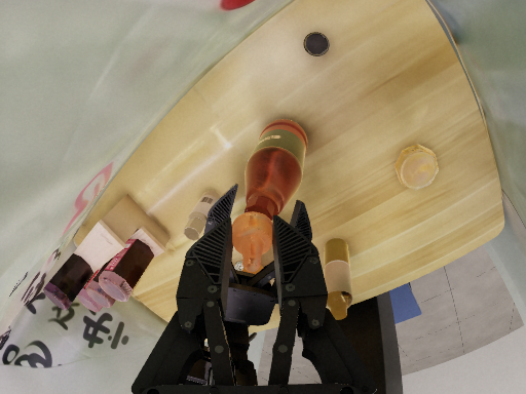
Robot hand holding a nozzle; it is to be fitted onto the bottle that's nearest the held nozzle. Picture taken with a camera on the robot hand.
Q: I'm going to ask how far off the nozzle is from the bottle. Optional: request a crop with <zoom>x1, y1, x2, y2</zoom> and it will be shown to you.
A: <zoom>190, 180, 320, 310</zoom>
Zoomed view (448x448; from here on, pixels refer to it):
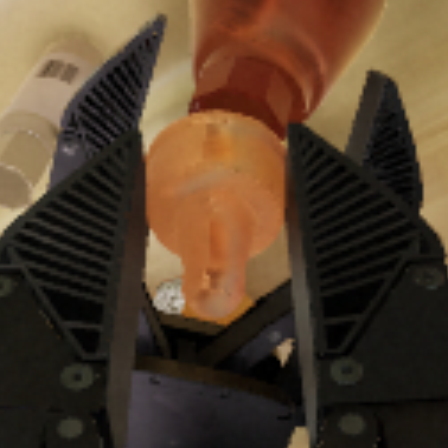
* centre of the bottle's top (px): (233, 129)
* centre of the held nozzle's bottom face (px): (217, 169)
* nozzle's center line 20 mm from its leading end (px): (215, 228)
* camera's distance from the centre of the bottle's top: 21.6 cm
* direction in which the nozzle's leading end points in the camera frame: [-0.02, -0.51, 0.86]
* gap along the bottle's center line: 18.3 mm
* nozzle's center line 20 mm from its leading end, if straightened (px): (196, 229)
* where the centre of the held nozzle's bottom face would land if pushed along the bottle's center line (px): (233, 121)

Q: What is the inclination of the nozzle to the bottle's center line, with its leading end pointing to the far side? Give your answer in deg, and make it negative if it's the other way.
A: 4

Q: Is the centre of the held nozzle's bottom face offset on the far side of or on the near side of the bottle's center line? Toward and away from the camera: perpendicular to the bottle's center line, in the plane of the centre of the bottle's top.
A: near side

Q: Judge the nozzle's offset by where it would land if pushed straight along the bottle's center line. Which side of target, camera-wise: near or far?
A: Near.
